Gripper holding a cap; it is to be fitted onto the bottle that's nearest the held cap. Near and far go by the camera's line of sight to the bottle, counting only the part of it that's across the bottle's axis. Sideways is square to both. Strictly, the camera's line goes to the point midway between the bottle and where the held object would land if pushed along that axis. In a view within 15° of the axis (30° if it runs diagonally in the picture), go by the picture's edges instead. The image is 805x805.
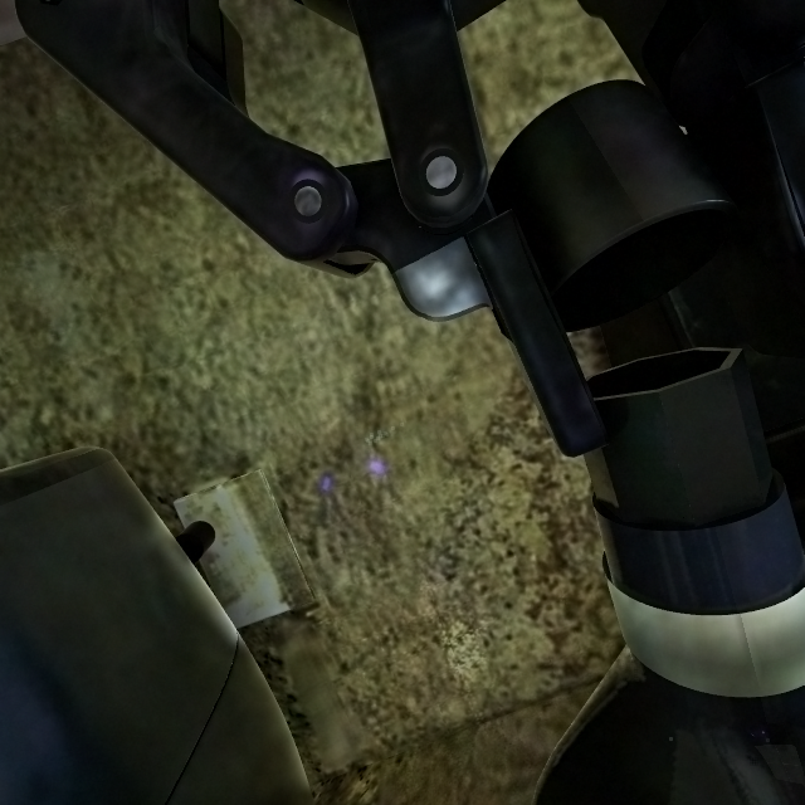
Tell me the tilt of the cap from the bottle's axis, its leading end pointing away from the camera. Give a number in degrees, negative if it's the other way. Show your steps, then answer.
If it were straight, the cap would be seen about 88° from end-on
It's seen about 111° from end-on
Its tail end leans 111 - 88 = 23° away from the camera, so its leading end points toward the camera
Answer: -23
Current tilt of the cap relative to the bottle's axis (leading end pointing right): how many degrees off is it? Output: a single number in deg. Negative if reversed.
12
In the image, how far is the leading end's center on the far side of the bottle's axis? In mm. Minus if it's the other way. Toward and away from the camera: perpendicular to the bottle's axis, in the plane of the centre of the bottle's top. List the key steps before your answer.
Leading end at [630, 279], bottle at [647, 372]
Gap along the axis ≈ 15.6 mm
Pushed straight on, it lands at [655, 369]
Its miss has a component of 1.6 px away from the camera
Scale that way ≈ 1.31 px/mm
Offset = 1.6 / 1.31 = 1.2 mm
Answer: 1.2
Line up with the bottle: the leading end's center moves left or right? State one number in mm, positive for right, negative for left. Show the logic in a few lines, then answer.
Leading end at [630, 279], bottle at [647, 372]
Gap along the axis ≈ 15.6 mm
Pushed straight on, it lands at [655, 369]
Its miss has a component of 8.7 px right
Scale that way ≈ 6.79 px/mm
Offset = 8.7 / 6.79 = 1.3 mm
Answer: -1.3
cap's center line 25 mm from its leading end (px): [566, 169]
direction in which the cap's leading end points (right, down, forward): [0.30, 0.90, -0.33]
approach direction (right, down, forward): [0.33, 0.93, 0.13]
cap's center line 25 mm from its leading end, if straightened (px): [588, 125]
